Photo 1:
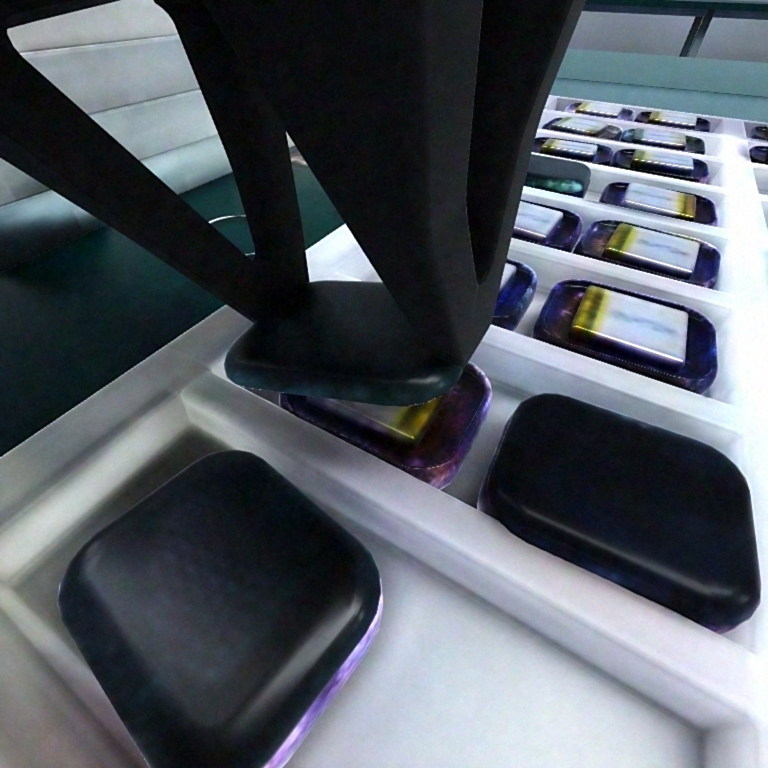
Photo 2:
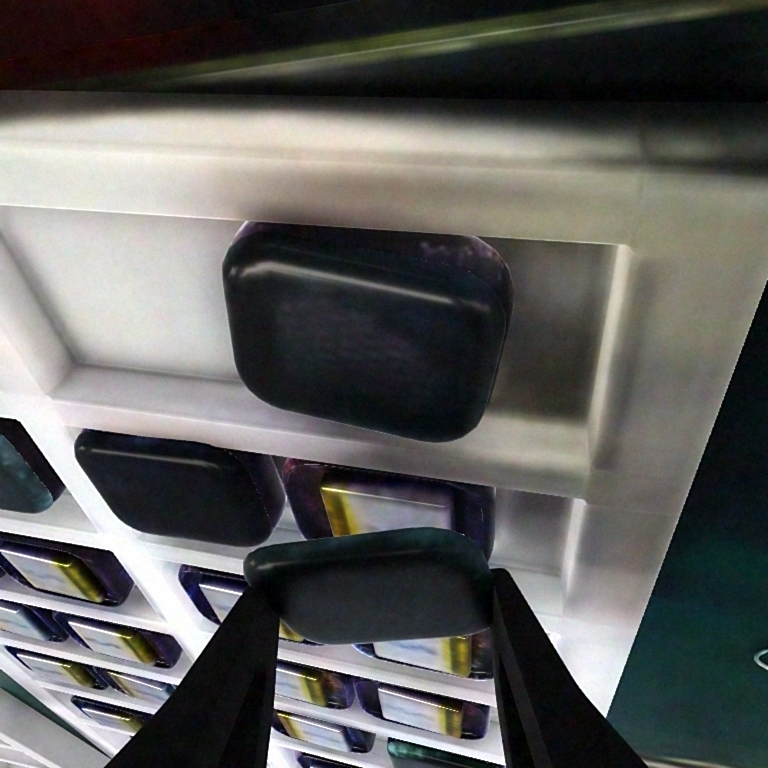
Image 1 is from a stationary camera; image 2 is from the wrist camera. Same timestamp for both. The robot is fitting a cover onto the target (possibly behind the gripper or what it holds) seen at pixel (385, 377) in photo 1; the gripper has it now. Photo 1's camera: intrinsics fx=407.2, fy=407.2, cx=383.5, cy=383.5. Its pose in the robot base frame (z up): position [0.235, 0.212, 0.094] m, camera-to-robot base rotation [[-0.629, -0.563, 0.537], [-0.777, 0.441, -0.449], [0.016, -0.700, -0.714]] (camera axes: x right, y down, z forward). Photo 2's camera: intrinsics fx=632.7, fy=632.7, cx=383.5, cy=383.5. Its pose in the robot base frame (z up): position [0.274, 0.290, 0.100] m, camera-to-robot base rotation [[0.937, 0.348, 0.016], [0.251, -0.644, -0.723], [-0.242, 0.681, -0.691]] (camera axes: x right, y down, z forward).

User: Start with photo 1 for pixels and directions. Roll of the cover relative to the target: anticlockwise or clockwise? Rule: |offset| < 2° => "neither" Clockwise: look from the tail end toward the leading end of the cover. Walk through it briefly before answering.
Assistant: Across its leading end, its midline runs from (258, 328) to (471, 343)
Matched to the target, that would run from (271, 317) to (464, 358)
So it's rolled about 12° anticlockwise
Answer: anticlockwise
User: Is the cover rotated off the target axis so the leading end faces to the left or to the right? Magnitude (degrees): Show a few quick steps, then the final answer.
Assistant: Leading end at (355, 335)
10 mm back along its center line: (346, 289)
If it were straight, that would be at (353, 292)
The difference has a component of 7.4 px to the left
At about 5.41 px/mm, that's 7.4 / 5.41 = 1.4 mm
Its tail end leans asin(1.4 / 10) = 8° that way, so its leading end points to the right
Answer: 8° right
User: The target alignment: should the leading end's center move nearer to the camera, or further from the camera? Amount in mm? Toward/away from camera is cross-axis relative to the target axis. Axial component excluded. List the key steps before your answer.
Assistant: Photo 1: leading end at (355, 335), target at (385, 377)
Photo 2: leading end at (375, 587), target at (387, 532)
Let g be the gap along the axis, d the offset away from photo 1's camera, and s the offset to the right in photo 1
s ≈ -6.5 mm
In photo 1 it looks 8.5 mm out along the axis: 0.71 g + 0.7 d + 0.03 s = 8.5
In photo 2 it looks 0.6 mm across the axis (right is positive): 0.72 d - 0.7 s = 0.6
Solving: g = 17.7 mm, d = -5.5 mm
Answer: 5.5 mm further
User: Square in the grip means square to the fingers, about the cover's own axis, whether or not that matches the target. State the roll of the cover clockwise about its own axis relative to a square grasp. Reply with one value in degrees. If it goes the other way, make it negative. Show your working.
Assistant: Across its leading end, its midline runs from (258, 328) to (471, 343)
Square in the fingers, that would run from (275, 314) to (461, 362)
So it's rolled about 15° anticlockwise
Answer: -15
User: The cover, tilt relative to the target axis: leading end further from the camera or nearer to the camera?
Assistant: nearer
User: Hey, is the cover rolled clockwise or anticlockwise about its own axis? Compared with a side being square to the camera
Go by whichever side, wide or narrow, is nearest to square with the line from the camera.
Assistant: clockwise
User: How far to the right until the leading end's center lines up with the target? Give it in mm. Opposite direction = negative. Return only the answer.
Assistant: 6.5
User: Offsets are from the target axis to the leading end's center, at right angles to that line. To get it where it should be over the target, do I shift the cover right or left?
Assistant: right
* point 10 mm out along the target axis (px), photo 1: (386, 346)
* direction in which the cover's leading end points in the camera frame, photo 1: [0.12, 0.77, 0.62]
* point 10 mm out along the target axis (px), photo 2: (376, 571)
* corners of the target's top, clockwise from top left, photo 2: (316, 487), (449, 505), (454, 574), (335, 554)
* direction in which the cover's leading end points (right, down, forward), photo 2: [0.06, -0.71, 0.70]
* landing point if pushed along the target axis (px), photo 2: (396, 512)
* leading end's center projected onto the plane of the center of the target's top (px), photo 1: (357, 394)
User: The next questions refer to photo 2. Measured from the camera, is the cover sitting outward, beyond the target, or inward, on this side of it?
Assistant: Inward
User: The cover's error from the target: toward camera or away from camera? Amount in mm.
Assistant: Toward camera, 8.6 mm.
